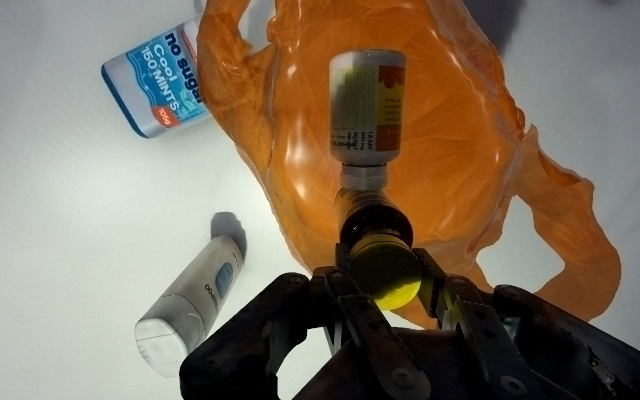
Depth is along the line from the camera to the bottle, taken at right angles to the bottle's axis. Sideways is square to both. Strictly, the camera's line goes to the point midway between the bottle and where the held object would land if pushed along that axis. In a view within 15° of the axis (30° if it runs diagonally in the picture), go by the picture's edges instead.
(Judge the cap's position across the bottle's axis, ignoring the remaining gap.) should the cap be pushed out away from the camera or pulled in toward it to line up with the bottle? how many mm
pulled in toward the camera, 1.5 mm
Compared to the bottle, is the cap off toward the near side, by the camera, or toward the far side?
Toward the far side, 1.5 mm.
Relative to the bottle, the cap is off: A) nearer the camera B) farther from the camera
B
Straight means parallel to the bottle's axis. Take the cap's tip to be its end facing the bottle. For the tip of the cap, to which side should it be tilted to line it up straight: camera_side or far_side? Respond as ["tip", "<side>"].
["tip", "camera_side"]
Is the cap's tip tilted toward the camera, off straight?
No.
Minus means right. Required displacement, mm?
-4.4 mm
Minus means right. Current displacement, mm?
4.4 mm
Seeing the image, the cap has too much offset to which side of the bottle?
The left
